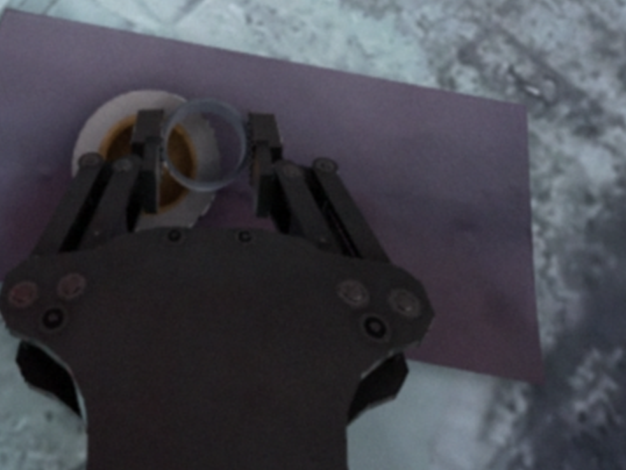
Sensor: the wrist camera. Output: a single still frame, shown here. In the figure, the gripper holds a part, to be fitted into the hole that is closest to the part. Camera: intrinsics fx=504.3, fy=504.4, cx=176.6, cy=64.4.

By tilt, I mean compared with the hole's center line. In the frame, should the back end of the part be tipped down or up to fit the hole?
down

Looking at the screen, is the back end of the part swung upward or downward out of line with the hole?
upward

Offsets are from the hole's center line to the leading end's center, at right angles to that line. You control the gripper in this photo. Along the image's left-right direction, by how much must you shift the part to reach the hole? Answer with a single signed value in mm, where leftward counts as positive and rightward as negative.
+20.5 mm

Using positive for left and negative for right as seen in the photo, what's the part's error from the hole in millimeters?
-20.5 mm

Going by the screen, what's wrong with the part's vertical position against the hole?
It's high

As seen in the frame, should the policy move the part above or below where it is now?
Below

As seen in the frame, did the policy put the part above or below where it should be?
Above
